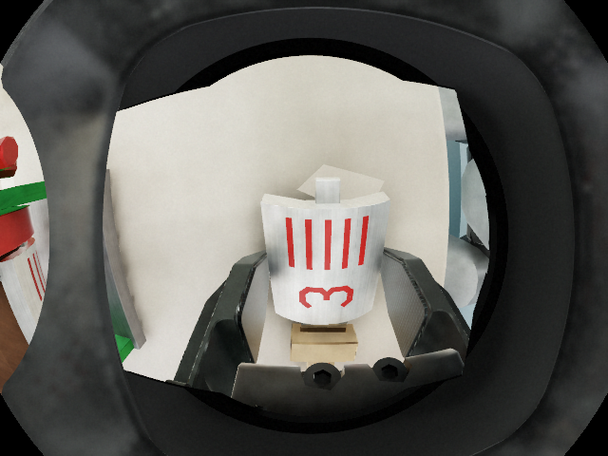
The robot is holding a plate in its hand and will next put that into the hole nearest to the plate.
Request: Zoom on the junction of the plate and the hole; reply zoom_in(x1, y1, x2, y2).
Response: zoom_in(210, 170, 410, 370)
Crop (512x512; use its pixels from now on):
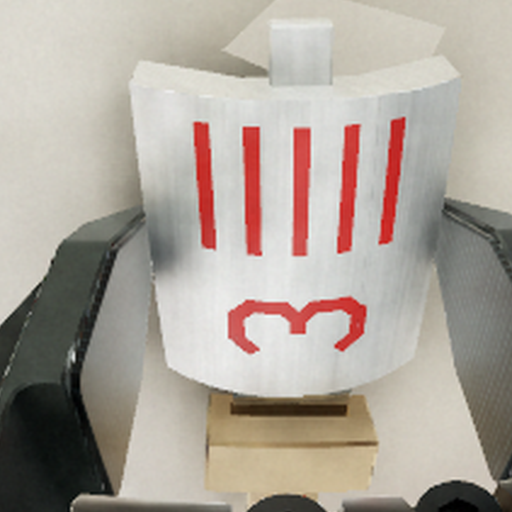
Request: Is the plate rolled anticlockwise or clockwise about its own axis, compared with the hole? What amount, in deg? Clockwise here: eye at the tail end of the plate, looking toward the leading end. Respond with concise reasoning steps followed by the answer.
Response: Across its leading end, its midline runs from (233, 399) to (349, 395)
Matched to the hole, that would run from (233, 400) to (349, 394)
So it's rolled about 1° clockwise
Answer: 1° clockwise
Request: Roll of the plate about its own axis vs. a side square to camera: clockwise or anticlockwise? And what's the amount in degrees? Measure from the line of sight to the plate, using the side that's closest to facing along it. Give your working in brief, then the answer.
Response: Across its leading end, its midline runs from (233, 399) to (349, 395)
Square to the camera, that would run from (233, 395) to (349, 399)
So it's rolled about 5° anticlockwise
Answer: 5° anticlockwise
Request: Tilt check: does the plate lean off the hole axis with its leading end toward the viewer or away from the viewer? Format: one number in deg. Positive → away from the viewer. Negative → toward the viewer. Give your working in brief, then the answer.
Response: If it were straight, the plate would be seen about 52° from end-on
It's seen about 39° from end-on
Its tail end leans 52 - 39 = 13° toward the viewer, so its leading end points away from the viewer
Answer: 13
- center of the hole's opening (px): (290, 410)
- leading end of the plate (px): (291, 398)
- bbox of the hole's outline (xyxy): [231, 403, 349, 415]
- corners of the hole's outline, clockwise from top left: (231, 403), (346, 404), (349, 415), (231, 415)
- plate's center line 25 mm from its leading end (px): (295, 310)
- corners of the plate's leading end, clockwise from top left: (233, 393), (348, 389), (350, 401), (233, 405)
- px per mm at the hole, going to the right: 4.9
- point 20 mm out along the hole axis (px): (299, 328)
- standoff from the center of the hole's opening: 1.6 mm
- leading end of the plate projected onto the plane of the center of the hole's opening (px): (291, 404)
